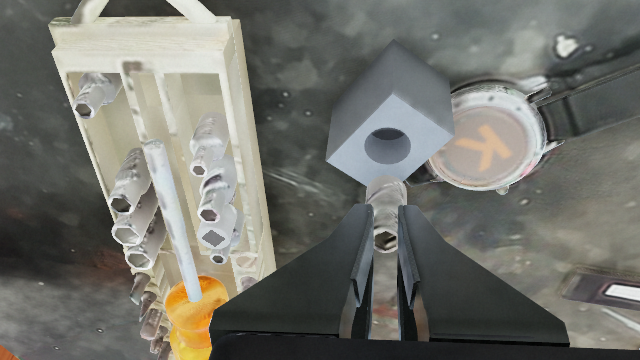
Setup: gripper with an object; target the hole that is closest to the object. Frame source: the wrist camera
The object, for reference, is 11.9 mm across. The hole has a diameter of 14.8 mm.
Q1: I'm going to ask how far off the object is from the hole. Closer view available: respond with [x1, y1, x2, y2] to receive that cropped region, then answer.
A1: [260, 80, 470, 290]
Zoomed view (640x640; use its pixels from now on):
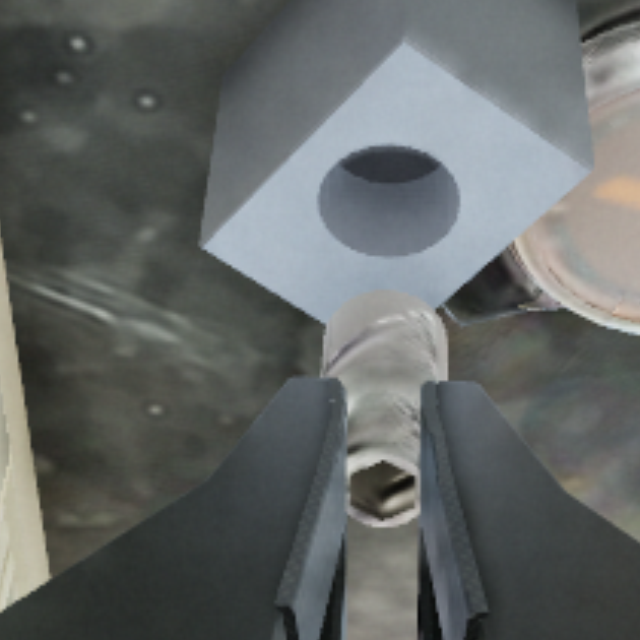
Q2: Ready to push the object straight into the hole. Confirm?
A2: No. Tilt the object's back end 10° further from the camera, pivoting on its leading end. Move the object 3 mm nearer to the camera. Then push it straight in.
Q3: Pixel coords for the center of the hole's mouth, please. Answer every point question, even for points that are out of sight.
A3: [388, 202]
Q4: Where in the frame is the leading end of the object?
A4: [385, 339]
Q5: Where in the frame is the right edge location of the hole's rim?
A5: [460, 203]
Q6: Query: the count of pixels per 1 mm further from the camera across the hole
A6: 7.6
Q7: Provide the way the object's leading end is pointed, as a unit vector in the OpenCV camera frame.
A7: [0.10, -0.51, 0.85]
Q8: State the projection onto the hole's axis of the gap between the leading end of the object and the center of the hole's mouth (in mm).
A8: 18 mm
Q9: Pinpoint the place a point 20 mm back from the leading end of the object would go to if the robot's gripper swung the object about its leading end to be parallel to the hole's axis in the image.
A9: [381, 486]
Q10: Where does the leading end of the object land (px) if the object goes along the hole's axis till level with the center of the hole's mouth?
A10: [388, 225]
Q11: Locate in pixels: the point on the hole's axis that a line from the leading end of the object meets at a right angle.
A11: [385, 316]
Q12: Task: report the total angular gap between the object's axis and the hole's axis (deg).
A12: 10°
